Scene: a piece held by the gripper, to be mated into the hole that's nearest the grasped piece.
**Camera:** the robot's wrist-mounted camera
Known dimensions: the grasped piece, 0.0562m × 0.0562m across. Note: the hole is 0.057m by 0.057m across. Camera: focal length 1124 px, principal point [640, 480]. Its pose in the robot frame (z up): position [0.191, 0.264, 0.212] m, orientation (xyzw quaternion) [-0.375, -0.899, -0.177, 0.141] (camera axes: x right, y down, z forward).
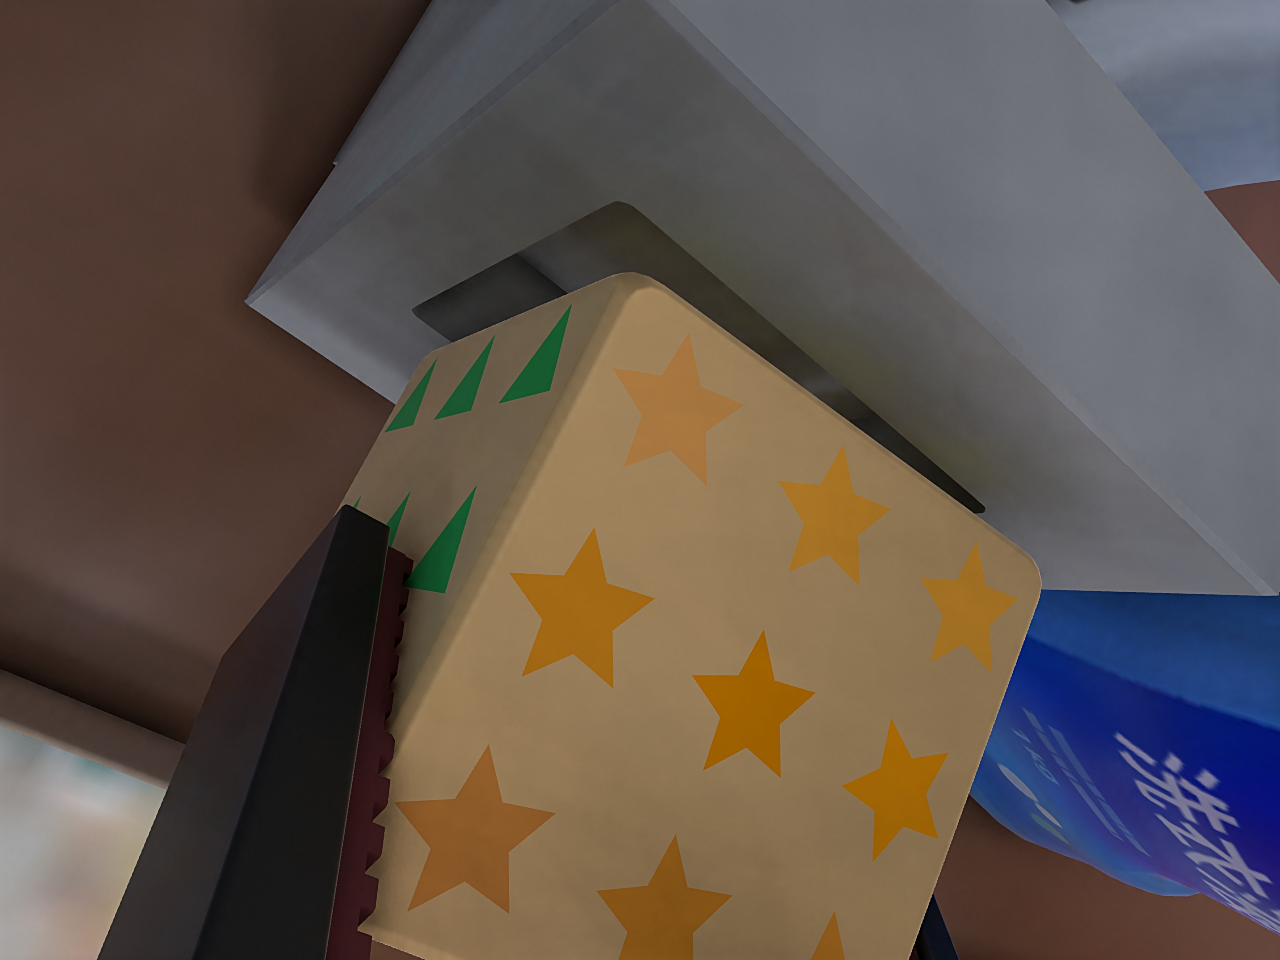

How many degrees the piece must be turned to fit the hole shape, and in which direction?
2° clockwise
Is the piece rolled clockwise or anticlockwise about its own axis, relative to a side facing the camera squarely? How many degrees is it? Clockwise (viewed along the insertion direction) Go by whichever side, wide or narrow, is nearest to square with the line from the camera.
clockwise, 27°
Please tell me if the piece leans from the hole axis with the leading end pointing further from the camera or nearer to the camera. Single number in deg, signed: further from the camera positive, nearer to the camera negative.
-4
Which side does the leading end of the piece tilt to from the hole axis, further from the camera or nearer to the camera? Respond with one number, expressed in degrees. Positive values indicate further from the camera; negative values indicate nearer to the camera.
-4
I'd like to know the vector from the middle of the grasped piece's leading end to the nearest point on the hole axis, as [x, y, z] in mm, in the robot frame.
[3.6, 0.3, -11.3]
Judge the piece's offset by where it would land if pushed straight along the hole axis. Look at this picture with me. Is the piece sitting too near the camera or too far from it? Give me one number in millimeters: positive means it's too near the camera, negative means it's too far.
+10.2 mm
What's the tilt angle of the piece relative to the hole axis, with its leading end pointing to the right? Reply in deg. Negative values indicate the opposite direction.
-1
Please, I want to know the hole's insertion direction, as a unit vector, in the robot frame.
[-0.94, -0.15, -0.30]
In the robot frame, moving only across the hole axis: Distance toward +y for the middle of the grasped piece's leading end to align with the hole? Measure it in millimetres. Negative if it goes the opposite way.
+0.3
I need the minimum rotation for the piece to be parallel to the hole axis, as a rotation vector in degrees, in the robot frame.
[1, -3, -2]
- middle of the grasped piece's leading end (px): [709, 446]
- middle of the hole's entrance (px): [674, 403]
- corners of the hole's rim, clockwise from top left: [407, 310], [622, 196], [992, 513], [705, 525]
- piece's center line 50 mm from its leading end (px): [513, 865]
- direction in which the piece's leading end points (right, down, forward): [0.42, -0.87, 0.26]
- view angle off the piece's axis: 72°
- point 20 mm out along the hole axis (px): [605, 540]
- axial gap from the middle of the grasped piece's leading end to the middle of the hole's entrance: 7.3 mm
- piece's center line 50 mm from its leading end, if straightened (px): [507, 864]
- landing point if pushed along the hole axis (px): [734, 394]
